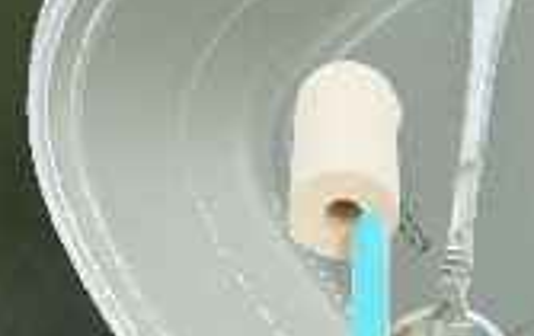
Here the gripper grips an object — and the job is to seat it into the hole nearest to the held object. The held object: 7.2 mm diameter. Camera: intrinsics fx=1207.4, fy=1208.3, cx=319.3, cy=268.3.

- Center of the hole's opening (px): x=343, y=215
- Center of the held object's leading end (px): x=370, y=224
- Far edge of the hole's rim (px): x=343, y=232
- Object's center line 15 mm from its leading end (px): x=370, y=270
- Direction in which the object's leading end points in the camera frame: [0.04, -0.65, 0.76]
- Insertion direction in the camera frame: [0.03, -0.62, 0.78]
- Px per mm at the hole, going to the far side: 3.8
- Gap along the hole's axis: 2.2 mm
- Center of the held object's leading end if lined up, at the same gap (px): x=343, y=222
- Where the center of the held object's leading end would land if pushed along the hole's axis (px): x=370, y=217
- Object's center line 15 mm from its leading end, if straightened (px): x=371, y=268
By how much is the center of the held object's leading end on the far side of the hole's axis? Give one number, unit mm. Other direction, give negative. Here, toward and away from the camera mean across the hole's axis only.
0.5
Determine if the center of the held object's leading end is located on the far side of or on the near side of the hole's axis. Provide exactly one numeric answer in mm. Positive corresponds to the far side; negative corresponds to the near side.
0.5
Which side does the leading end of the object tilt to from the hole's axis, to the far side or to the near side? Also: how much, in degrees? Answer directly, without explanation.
2° to the near side
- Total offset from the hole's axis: 5.7 mm
